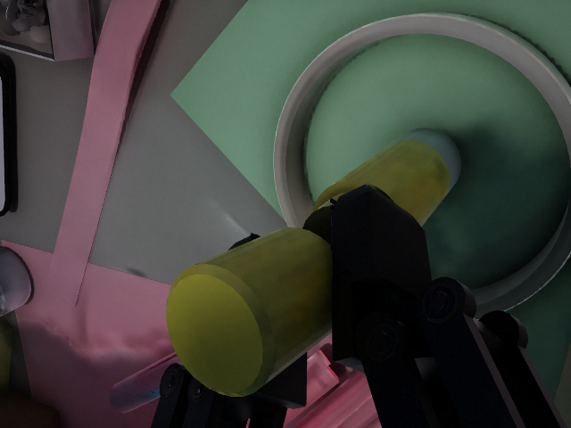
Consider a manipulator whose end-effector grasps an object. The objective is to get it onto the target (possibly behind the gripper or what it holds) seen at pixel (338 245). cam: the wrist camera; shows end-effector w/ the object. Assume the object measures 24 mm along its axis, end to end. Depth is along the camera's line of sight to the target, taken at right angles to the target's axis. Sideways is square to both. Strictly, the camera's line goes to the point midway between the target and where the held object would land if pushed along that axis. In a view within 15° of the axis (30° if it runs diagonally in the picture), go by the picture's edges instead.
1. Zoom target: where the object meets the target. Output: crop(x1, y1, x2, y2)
crop(170, 110, 460, 400)
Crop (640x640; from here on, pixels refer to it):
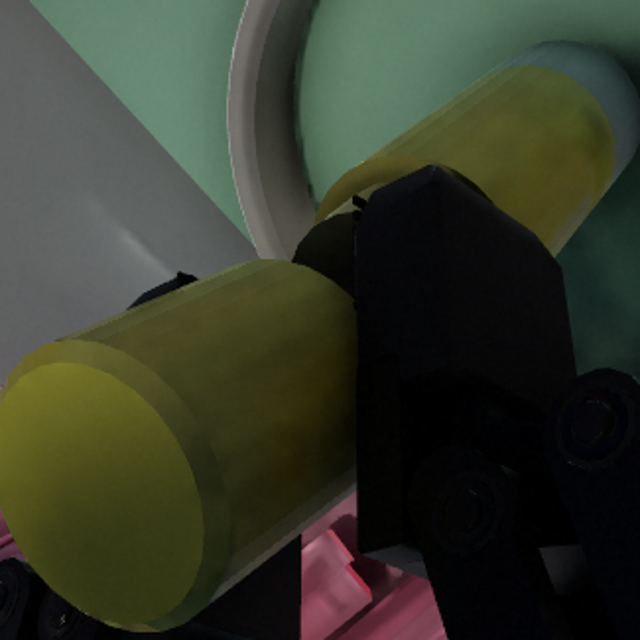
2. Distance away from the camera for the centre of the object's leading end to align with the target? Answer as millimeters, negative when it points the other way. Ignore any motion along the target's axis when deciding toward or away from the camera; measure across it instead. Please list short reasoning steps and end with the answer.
Leading end at [284, 382], target at [370, 298]
Gap along the axis ≈ 13.3 mm
Pushed straight on, it lands at [348, 320]
Its miss has a component of 31.4 px farther from the camera
Scale that way ≈ 9.45 px/mm
Offset = 31.4 / 9.45 = 3.3 mm
So: -3.3
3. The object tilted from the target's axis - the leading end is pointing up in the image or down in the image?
Down
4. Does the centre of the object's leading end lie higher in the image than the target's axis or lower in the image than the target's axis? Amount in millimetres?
Lower, 0.1 mm
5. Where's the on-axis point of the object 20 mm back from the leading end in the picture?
[129, 472]
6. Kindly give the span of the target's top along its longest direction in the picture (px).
185 px
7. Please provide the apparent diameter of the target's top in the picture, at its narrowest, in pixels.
155 px
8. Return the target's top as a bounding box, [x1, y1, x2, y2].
[288, 211, 459, 381]
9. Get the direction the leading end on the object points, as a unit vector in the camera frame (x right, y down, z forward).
[0.55, -0.22, 0.81]
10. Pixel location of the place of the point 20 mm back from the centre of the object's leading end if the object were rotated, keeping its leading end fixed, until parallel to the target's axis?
[155, 504]
